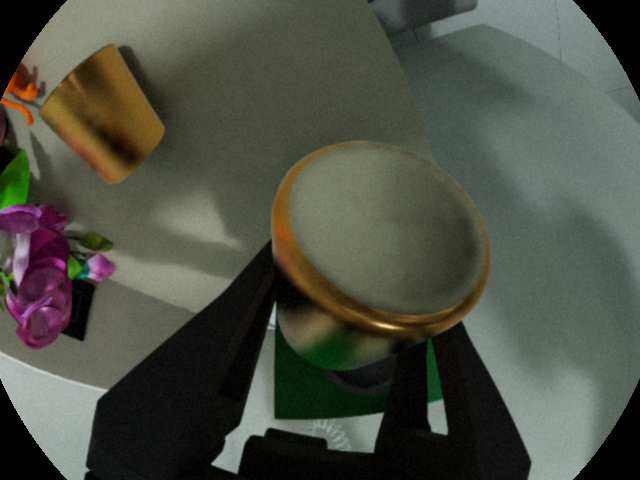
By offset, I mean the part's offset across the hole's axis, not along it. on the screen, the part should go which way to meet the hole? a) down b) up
a
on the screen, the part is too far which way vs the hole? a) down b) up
b
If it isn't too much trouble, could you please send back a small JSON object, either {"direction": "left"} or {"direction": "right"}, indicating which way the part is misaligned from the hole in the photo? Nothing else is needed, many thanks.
{"direction": "left"}
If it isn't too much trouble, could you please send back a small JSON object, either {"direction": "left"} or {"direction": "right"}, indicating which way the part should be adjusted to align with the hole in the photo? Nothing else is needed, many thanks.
{"direction": "right"}
